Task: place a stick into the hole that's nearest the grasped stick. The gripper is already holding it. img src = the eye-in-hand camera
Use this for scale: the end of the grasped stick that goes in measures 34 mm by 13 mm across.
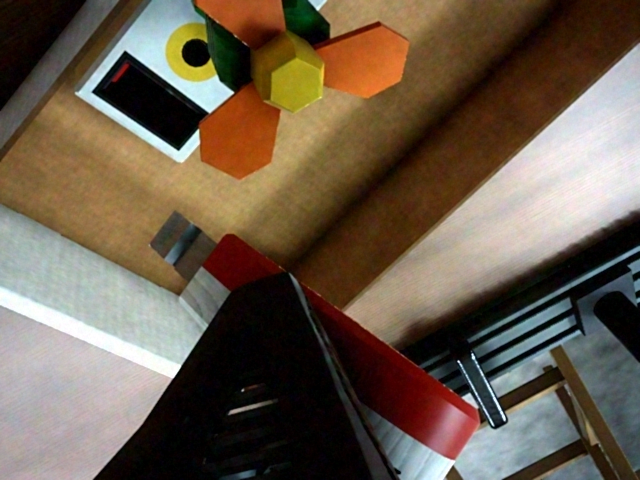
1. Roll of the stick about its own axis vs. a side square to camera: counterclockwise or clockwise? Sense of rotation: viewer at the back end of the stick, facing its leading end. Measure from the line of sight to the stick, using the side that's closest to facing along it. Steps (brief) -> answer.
Across its leading end, its midline runs from (187, 267) to (210, 235)
Square to the camera, that would run from (186, 266) to (212, 236)
So it's rolled about 6° counterclockwise
Final answer: Counterclockwise
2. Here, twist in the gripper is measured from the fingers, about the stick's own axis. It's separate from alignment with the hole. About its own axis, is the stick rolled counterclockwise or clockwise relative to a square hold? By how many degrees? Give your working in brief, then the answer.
Across its leading end, its midline runs from (187, 267) to (210, 235)
Square in the fingers, that would run from (184, 265) to (213, 237)
So it's rolled about 12° counterclockwise
Final answer: Counterclockwise, 12°
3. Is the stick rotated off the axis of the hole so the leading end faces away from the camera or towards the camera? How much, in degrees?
Away, 10°
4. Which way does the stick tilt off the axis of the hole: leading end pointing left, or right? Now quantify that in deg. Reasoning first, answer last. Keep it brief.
Leading end at (199, 251)
50 mm back along its center line: (281, 320)
If it were straight, that would be at (223, 366)
The difference has a component of 64.7 px right
At about 3.91 px/mm, that's 64.7 / 3.91 = 16.5 mm
Its back end leans asin(16.5 / 50) = 19° that way, so its leading end points left
Final answer: Left, 19°
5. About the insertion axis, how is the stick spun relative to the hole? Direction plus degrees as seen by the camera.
CW 4°
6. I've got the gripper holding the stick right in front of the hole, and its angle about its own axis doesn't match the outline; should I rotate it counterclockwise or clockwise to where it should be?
Rotate it 4° counterclockwise.
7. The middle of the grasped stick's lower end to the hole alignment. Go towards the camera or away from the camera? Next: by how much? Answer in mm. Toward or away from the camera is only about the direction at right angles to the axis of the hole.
Towards, 13.6 mm
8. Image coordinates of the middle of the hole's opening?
(153, 103)
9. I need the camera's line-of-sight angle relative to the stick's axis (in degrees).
33°
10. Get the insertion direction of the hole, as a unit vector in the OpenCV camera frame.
[-0.27, -0.57, 0.77]
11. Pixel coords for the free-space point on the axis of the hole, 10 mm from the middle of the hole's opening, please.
(155, 114)
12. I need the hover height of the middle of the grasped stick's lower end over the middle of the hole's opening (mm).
86.2 mm
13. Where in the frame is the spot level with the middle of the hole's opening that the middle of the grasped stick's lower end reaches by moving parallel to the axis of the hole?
(174, 131)
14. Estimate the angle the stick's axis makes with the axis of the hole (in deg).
22°
